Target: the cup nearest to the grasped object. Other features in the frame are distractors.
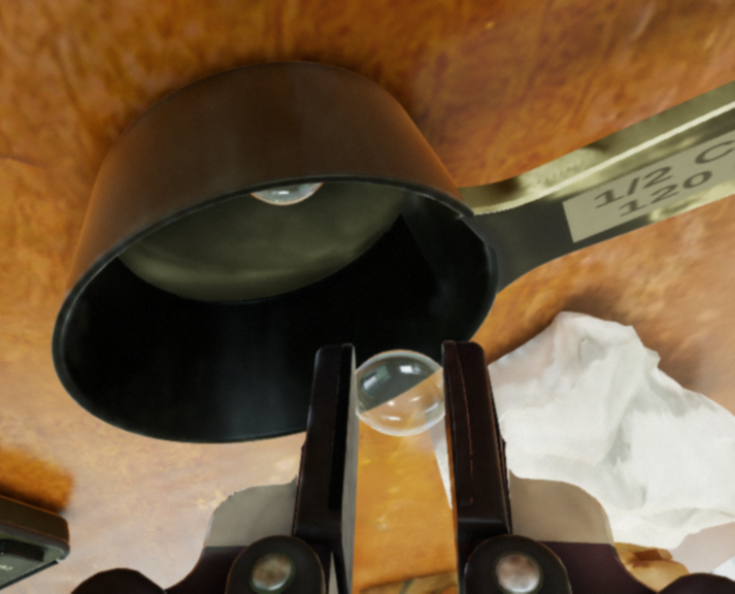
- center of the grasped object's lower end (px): [400, 379]
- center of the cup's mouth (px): [280, 341]
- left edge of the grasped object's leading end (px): [354, 382]
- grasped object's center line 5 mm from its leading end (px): [400, 399]
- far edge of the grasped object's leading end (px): [401, 410]
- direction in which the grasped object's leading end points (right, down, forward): [0.06, -0.63, 0.78]
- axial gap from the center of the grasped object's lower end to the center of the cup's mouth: 12.6 mm
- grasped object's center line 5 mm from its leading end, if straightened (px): [406, 403]
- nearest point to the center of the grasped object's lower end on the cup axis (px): [290, 400]
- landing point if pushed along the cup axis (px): [384, 321]
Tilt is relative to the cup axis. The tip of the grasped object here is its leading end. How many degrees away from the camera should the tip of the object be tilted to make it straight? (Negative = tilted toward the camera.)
-16°
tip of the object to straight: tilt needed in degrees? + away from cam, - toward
-16°
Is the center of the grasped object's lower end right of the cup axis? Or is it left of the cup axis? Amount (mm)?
19.8 mm right
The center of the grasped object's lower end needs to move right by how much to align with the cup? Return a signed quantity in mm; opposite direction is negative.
-19.8
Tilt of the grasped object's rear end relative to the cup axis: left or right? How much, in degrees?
11° left
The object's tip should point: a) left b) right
a
